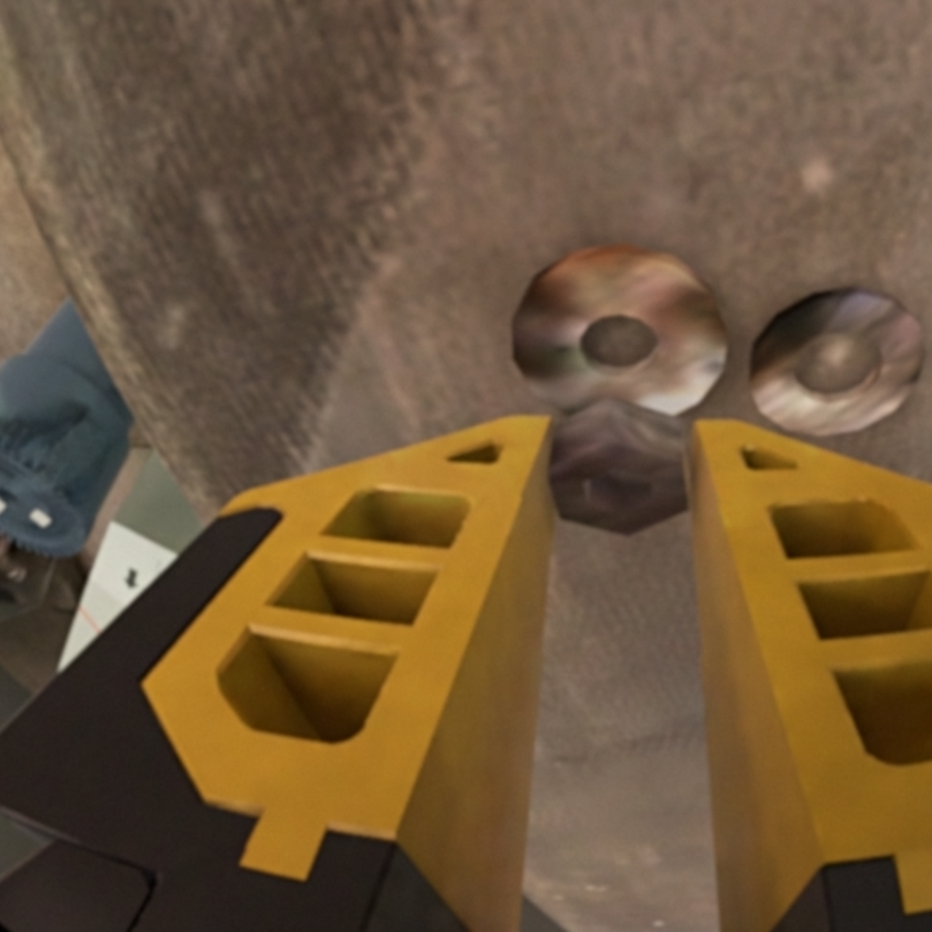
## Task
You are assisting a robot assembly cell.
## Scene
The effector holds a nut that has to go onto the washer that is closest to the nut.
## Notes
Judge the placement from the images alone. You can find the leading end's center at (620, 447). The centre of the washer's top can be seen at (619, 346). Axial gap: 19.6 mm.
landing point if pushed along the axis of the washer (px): (619, 349)
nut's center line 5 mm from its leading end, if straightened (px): (620, 477)

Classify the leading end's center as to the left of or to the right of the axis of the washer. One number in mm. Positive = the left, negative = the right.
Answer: -0.1

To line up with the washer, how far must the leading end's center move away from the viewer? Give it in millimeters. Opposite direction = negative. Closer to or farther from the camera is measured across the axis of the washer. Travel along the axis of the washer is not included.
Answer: -0.4

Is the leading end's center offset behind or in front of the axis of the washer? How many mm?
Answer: behind, 0.4 mm

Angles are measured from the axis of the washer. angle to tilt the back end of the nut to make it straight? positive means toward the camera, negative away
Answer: +5°
